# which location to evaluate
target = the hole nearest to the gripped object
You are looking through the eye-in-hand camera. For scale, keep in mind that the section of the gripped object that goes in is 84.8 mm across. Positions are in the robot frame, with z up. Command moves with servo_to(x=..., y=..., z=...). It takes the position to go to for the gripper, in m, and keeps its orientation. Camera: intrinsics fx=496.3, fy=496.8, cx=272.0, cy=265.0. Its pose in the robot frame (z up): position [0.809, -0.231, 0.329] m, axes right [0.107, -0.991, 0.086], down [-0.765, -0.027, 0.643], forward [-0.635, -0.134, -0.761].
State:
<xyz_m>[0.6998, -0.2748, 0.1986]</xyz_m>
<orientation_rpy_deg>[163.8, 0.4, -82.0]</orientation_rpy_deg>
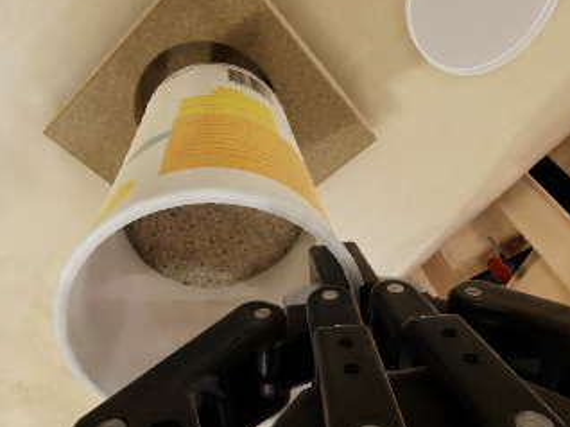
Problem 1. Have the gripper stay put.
servo_to(x=0.6998, y=-0.2748, z=0.1986)
